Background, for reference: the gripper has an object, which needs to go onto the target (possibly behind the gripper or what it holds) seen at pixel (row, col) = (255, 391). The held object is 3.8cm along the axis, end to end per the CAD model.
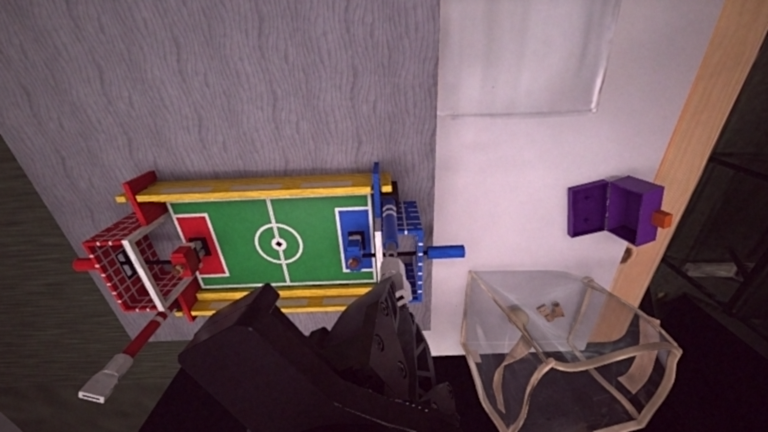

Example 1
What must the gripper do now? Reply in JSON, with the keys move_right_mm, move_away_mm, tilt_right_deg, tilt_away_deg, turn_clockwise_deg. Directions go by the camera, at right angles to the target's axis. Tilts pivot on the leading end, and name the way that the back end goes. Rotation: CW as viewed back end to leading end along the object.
{"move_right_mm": 0.0, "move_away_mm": 2.2, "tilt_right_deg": 0, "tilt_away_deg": 7, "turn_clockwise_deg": 0}
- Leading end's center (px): (391, 267)
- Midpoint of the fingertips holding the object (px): (392, 283)
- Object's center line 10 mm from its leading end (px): (392, 275)
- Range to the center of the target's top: 22.4 cm
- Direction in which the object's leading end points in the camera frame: [0.00, -0.36, 0.93]
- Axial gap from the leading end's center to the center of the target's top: 17.3 mm
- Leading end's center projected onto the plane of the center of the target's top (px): (391, 253)
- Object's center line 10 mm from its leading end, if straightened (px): (392, 276)
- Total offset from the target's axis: 2.2 mm
